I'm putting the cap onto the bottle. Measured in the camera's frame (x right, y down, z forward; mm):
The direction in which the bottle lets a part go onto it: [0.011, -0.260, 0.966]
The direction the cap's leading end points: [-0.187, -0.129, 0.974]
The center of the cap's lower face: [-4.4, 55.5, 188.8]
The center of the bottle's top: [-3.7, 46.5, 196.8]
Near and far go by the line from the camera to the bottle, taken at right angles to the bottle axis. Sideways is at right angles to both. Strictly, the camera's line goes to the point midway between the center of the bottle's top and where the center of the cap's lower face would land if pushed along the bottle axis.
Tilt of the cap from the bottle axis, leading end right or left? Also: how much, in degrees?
10.9° left
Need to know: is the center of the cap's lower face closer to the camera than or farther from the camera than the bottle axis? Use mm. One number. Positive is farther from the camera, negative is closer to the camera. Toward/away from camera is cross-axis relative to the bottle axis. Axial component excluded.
+7
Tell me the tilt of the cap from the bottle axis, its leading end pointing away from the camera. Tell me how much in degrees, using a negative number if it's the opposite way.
+8.2
